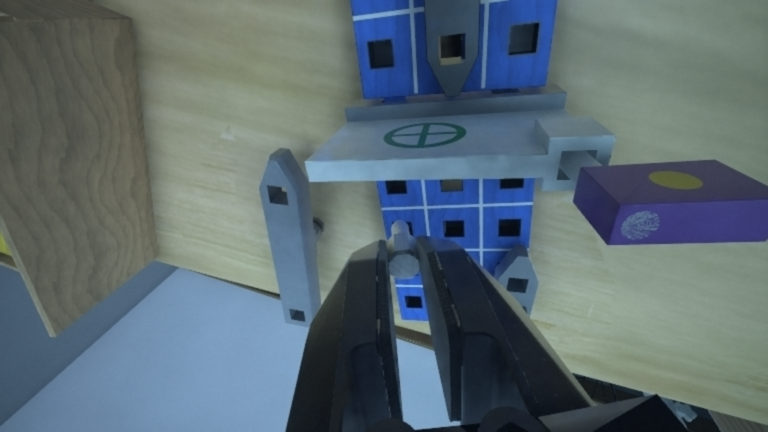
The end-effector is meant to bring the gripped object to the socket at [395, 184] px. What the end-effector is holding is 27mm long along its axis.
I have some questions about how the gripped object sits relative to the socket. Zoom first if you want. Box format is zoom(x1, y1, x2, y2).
zoom(330, 140, 480, 290)
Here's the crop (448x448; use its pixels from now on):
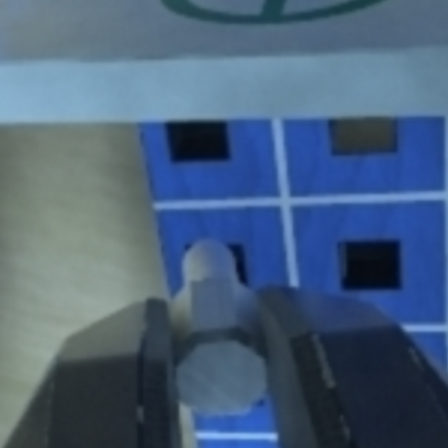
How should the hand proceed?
Swing the gripped object's tail end 10° left and 8° away from the camera, pivoting on its leading end. Shift the gripped object 6 mm left and 8 mm toward the camera. Then slide it straight in.
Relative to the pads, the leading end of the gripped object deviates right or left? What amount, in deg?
2° right
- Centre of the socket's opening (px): (196, 133)
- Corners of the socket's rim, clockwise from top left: (164, 109), (221, 105), (229, 158), (173, 161)
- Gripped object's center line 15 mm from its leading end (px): (214, 315)
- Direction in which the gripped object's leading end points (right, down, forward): [-0.01, -0.46, 0.89]
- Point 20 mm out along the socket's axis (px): (168, 207)
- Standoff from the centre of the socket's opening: 15 mm
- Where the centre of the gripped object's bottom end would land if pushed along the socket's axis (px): (224, 195)
